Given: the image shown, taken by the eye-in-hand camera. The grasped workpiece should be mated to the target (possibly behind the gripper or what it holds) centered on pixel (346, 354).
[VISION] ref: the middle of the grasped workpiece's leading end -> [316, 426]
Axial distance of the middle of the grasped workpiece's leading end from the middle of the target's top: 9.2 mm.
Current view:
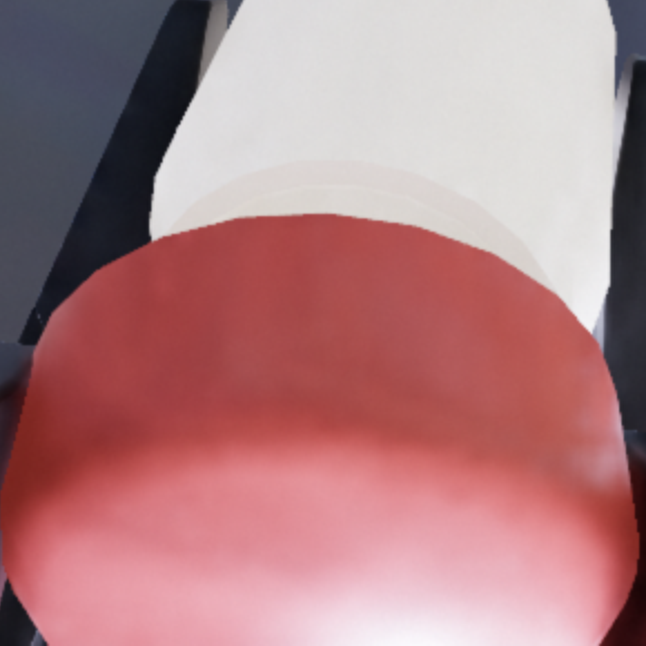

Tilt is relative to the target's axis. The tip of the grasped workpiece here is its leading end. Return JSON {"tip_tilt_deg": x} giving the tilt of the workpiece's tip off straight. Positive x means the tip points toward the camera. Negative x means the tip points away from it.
{"tip_tilt_deg": 11}
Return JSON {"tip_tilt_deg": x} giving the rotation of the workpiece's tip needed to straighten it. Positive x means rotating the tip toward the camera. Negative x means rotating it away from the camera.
{"tip_tilt_deg": -11}
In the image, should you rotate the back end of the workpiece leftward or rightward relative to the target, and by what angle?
Leftward, 10°
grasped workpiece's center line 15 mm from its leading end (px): [307, 611]
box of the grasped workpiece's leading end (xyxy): [28, 212, 616, 584]
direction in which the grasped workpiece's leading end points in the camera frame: [0.08, -0.70, 0.71]
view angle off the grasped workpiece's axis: 52°
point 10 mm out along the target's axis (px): [325, 435]
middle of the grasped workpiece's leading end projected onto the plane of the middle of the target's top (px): [336, 352]
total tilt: 15°
